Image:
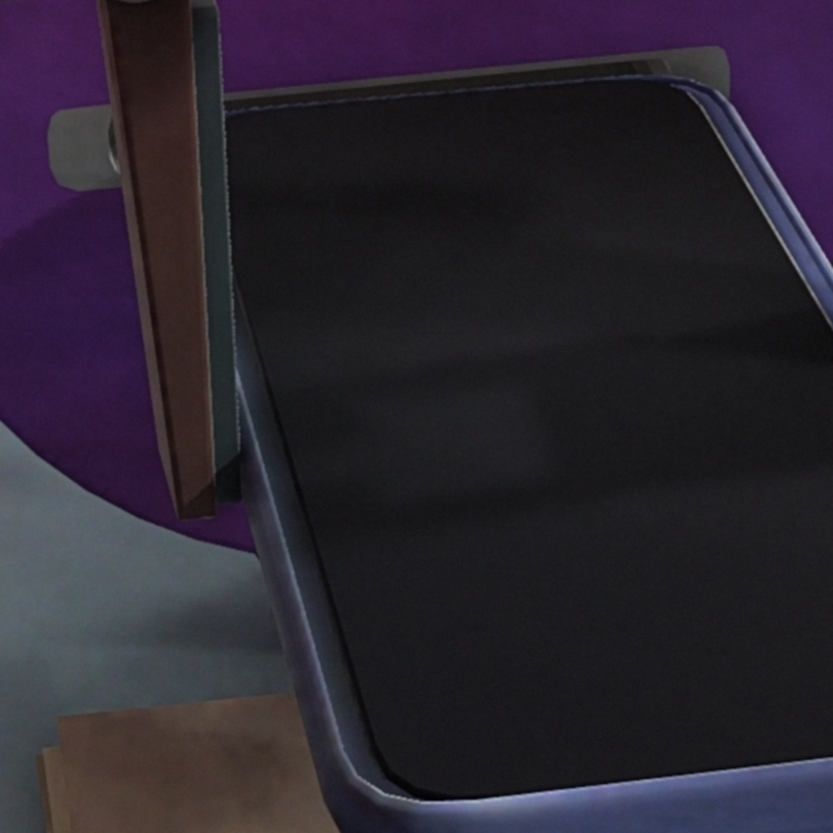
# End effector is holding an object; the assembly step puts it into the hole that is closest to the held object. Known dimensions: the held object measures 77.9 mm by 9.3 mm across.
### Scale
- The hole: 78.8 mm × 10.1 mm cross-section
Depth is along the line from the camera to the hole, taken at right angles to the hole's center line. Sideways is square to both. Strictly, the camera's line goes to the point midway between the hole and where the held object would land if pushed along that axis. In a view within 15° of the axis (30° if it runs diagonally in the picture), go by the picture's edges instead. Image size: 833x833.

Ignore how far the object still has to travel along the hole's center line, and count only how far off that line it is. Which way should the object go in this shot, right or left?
It should go left.
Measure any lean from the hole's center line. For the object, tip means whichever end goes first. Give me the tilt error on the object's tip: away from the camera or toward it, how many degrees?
Toward the camera, 2°
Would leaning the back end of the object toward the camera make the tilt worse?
No
